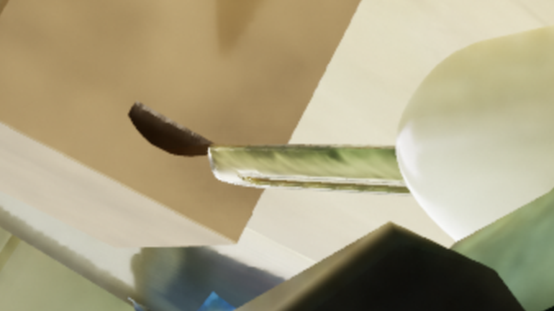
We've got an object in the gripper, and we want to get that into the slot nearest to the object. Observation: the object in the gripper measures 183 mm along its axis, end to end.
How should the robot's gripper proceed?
Shift the object 6 mm up in the image and 2 mm toward the camera. Then slide it straight in.
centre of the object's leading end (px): (220, 176)
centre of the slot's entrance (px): (168, 135)
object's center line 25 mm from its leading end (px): (307, 171)
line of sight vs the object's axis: 20.7°
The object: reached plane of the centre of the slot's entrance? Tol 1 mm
no
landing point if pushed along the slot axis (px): (194, 179)
